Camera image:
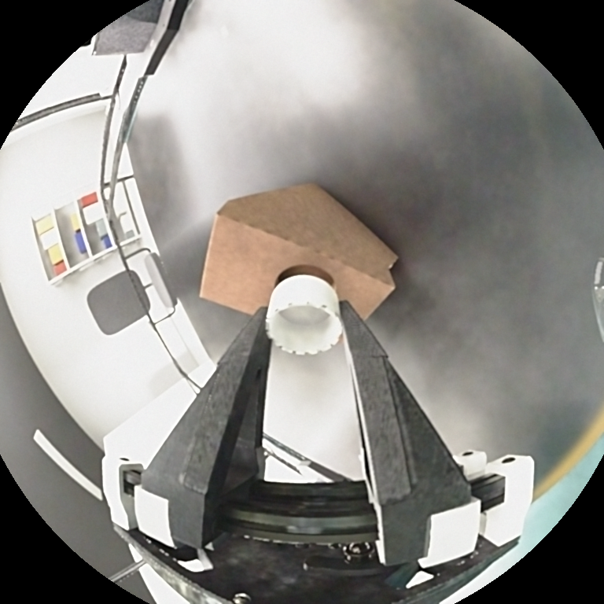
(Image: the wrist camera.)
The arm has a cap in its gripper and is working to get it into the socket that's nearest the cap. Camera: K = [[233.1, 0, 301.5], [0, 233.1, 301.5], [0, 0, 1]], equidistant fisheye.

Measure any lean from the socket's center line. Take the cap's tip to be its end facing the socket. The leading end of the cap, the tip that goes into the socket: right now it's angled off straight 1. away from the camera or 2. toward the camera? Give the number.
1
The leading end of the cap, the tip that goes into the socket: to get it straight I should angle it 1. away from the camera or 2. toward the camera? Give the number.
2
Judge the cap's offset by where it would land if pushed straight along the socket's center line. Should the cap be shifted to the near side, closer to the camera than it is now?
No
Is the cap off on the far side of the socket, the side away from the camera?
No
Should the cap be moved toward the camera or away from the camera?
away from the camera
